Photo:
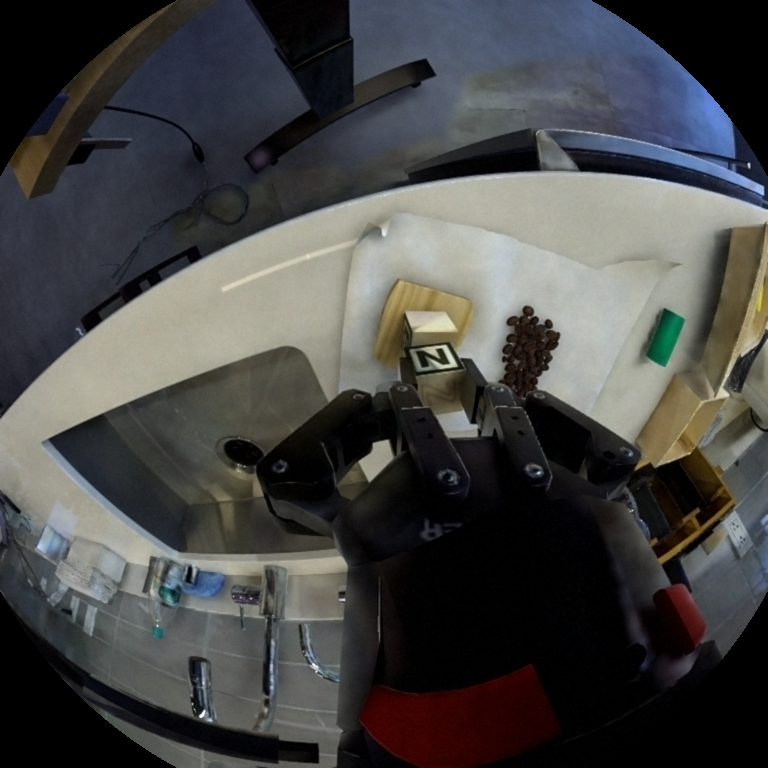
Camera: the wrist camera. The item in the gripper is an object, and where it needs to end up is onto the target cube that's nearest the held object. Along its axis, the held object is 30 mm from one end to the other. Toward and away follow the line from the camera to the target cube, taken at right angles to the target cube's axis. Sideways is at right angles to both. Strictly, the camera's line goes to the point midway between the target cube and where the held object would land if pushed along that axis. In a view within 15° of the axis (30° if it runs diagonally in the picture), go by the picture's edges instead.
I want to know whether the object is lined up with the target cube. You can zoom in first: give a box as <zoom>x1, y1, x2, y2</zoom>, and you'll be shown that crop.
<zoom>370, 270, 500, 400</zoom>
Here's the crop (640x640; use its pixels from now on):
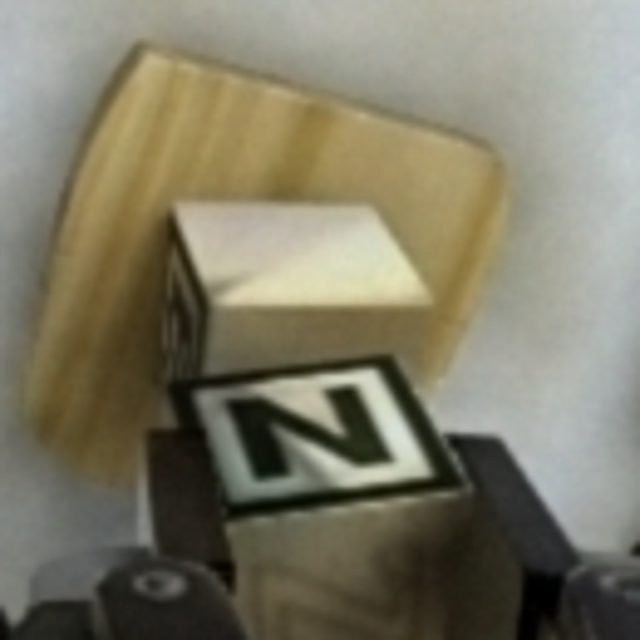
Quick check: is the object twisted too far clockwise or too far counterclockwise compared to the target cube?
counterclockwise
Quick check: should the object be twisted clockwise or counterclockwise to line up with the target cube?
clockwise
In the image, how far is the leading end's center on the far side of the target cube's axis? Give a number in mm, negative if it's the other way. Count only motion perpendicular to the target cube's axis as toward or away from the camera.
+4.3
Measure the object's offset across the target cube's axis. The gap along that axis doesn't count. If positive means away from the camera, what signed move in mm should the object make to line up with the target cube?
-4.3 mm
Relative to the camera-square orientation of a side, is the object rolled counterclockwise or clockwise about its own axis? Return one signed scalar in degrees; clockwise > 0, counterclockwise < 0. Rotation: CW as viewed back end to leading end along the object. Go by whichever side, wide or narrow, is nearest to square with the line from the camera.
+15
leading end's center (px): [281, 464]
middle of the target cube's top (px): [309, 404]
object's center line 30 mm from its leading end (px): [335, 615]
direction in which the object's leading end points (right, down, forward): [-0.09, -0.61, 0.79]
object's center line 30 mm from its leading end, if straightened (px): [335, 613]
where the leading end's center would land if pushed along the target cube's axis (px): [275, 448]
